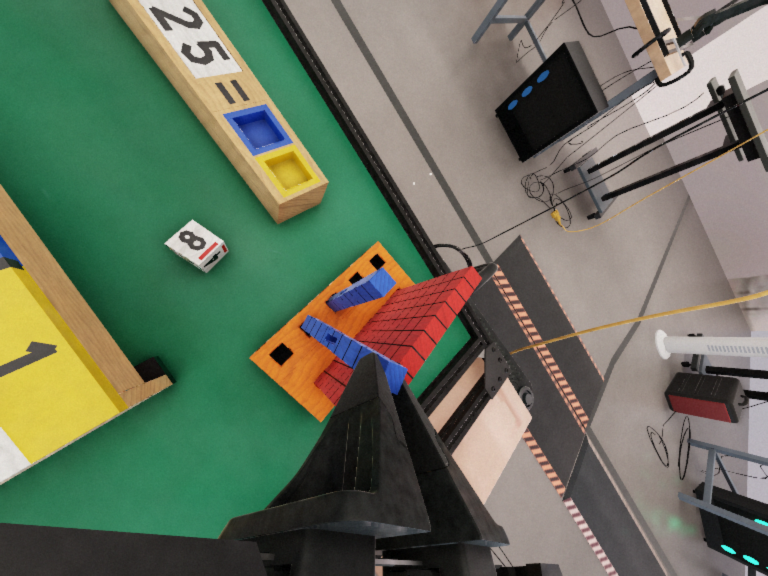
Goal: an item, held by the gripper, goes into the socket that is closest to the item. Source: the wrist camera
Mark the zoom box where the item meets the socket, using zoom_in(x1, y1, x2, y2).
zoom_in(270, 290, 370, 390)
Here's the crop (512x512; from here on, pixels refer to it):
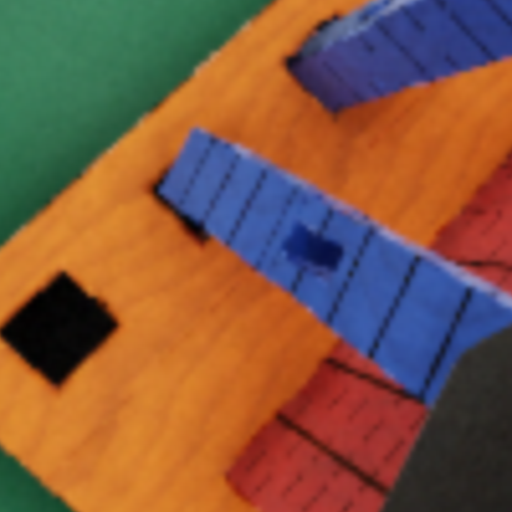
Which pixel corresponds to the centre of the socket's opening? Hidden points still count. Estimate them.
[206, 188]
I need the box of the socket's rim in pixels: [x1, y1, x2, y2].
[144, 129, 266, 247]
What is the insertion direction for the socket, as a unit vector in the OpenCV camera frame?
[-0.43, 0.17, 0.89]
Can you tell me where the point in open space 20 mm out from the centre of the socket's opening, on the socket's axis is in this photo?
[223, 185]
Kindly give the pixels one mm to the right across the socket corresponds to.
5.2
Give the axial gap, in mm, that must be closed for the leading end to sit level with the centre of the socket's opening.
Unclear from nearly end-on: about 0 to 13 mm. A side view would settle it.
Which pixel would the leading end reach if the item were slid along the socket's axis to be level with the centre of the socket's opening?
[204, 173]
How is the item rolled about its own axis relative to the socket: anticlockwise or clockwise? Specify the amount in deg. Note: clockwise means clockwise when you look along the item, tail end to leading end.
21 degrees anticlockwise
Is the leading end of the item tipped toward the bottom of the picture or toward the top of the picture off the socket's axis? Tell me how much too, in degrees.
13 degrees up
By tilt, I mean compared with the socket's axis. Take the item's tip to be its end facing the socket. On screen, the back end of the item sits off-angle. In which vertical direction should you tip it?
Up
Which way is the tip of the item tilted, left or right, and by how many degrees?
Left, 9 degrees
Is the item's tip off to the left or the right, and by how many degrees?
The left, 9°
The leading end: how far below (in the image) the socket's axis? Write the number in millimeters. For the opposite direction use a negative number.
-3
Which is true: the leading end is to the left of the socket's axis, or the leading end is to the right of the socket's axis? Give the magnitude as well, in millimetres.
1 mm left
